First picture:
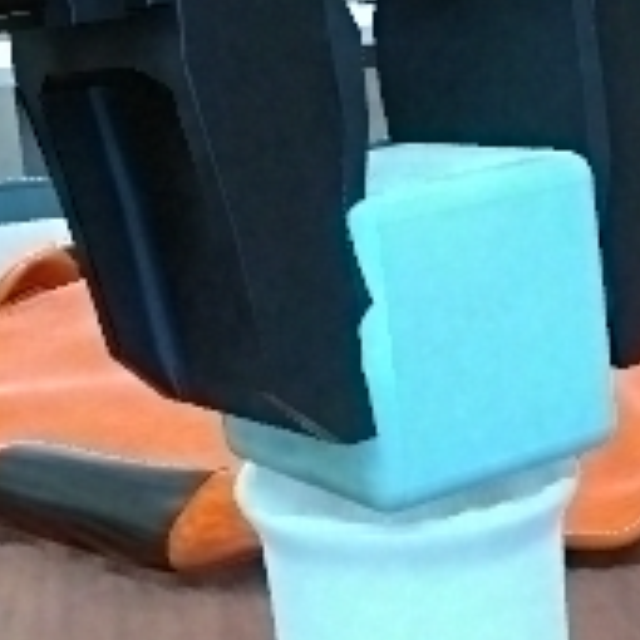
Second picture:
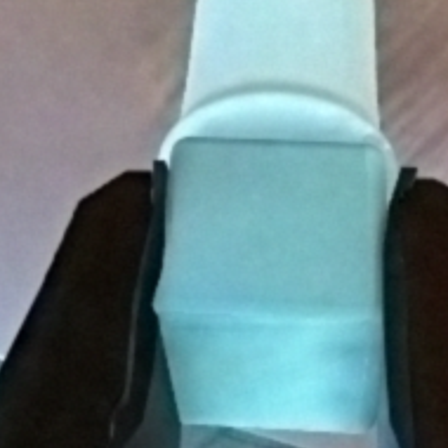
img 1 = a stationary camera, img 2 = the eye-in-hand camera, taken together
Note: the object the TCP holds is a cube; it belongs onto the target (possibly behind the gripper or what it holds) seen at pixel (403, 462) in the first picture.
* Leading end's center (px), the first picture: (416,453)
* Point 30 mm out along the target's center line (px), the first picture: (368,120)
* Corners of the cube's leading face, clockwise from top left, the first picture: (219,459), (441,396), (628,447), (384,526)
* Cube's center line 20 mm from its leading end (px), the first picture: (391,223)
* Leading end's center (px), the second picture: (277,197)
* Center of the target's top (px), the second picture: (276,180)
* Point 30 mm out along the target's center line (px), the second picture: (265,410)
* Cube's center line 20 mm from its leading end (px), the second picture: (270,341)
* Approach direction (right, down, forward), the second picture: [0.08, -0.73, 0.68]
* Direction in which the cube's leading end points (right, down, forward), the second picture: [0.07, -0.72, 0.69]
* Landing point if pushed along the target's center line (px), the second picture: (277,189)
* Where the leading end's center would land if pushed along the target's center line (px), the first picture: (417,467)
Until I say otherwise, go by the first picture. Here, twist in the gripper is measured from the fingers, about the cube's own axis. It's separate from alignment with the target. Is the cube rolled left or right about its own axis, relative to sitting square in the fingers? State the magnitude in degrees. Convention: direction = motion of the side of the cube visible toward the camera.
Left, 2.8°
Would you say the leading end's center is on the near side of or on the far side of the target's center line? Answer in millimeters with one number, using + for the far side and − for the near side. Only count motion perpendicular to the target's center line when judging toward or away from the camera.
-1.5
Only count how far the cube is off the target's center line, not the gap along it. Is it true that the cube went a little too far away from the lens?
No
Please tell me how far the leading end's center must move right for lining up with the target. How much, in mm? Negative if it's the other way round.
-1.2
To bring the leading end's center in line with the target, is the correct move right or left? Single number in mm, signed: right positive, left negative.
-1.2
